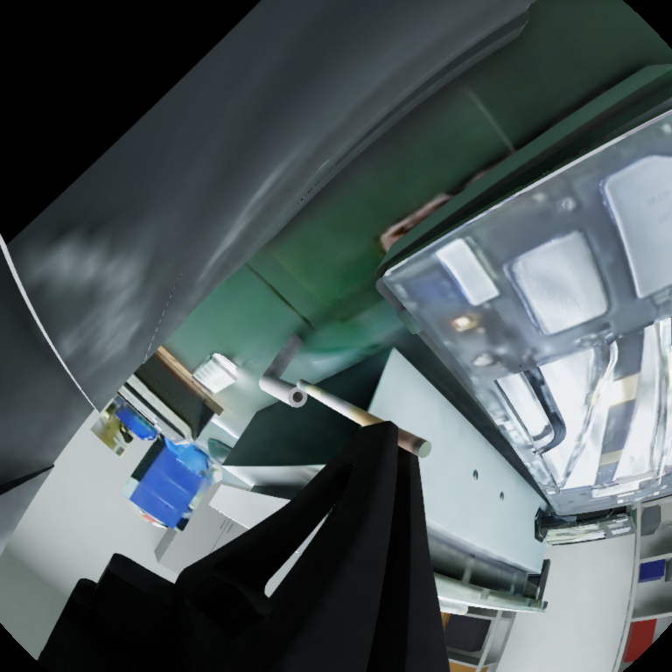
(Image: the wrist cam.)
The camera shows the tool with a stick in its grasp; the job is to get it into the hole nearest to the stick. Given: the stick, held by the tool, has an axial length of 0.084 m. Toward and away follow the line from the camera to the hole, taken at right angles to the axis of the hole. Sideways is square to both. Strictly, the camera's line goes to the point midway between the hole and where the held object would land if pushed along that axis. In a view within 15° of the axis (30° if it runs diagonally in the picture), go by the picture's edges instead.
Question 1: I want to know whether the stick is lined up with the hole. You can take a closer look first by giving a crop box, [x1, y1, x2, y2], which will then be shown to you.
[270, 320, 370, 420]
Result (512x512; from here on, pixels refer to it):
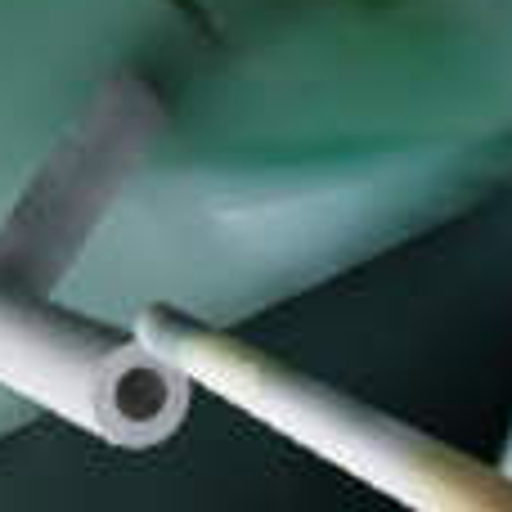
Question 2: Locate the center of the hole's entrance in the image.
(140, 394)
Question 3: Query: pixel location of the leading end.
(157, 326)
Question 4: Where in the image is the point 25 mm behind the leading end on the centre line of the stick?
(274, 392)
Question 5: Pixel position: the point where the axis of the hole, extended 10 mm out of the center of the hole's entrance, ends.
(185, 414)
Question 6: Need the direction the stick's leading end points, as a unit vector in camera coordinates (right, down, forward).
[-0.48, -0.07, 0.88]
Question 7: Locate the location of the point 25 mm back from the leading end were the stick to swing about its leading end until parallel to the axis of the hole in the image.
(287, 371)
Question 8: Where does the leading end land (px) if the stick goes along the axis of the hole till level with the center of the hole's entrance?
(142, 321)
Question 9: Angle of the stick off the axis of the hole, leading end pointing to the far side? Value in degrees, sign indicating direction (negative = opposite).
1
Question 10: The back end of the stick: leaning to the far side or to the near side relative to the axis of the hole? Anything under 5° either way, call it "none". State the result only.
none
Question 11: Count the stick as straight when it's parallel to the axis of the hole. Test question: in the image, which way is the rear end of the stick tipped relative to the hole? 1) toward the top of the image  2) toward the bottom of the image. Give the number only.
2
